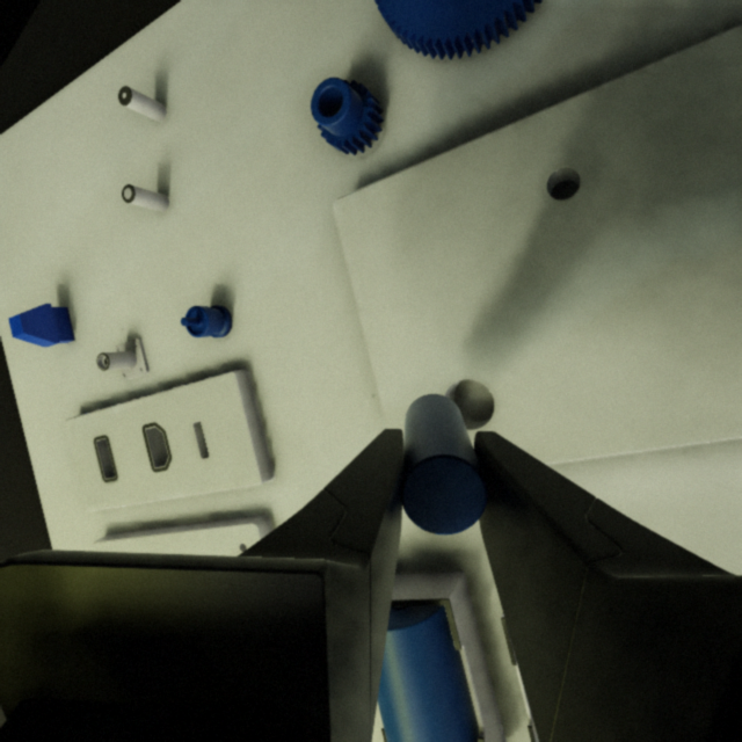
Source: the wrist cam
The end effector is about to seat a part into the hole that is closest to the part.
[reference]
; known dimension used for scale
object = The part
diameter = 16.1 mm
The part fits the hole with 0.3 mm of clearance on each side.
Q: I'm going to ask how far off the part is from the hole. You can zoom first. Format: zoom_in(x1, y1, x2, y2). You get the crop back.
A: zoom_in(210, 290, 510, 590)
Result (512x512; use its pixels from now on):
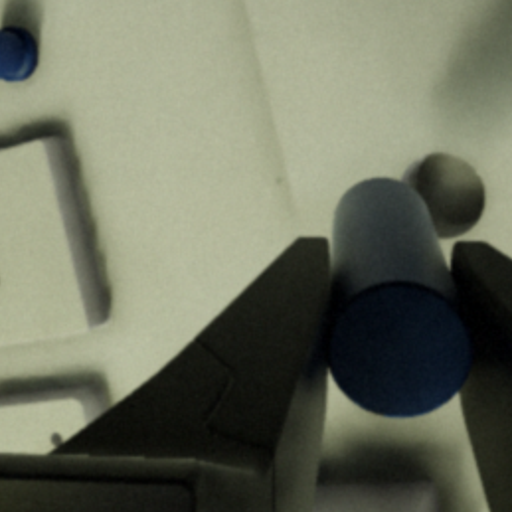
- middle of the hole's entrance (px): (441, 195)
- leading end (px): (381, 223)
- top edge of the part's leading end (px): (381, 176)
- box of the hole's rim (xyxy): [399, 152, 484, 237]
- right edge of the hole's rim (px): (485, 198)
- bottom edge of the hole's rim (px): (440, 238)
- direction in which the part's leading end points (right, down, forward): [0.08, -0.19, 0.98]
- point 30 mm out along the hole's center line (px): (399, 224)
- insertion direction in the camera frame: [0.40, -0.09, 0.91]
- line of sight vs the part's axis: 17°
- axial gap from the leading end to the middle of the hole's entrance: 27 mm
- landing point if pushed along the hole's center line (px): (420, 197)
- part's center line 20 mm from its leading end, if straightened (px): (341, 249)

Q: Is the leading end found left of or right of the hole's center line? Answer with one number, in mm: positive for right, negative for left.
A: -4

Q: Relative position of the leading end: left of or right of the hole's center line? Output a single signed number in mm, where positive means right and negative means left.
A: -4

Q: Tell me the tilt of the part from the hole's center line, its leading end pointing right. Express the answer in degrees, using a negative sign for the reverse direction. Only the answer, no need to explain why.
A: -19

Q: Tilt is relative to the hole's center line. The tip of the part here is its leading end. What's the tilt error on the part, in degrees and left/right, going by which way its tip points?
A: 19° left

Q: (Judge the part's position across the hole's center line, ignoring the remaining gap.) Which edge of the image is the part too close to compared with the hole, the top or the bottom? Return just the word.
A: bottom

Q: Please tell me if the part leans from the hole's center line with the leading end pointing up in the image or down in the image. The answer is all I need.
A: up

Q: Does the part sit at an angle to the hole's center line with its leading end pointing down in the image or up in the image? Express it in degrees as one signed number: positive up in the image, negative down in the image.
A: 5
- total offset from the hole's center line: 4 mm
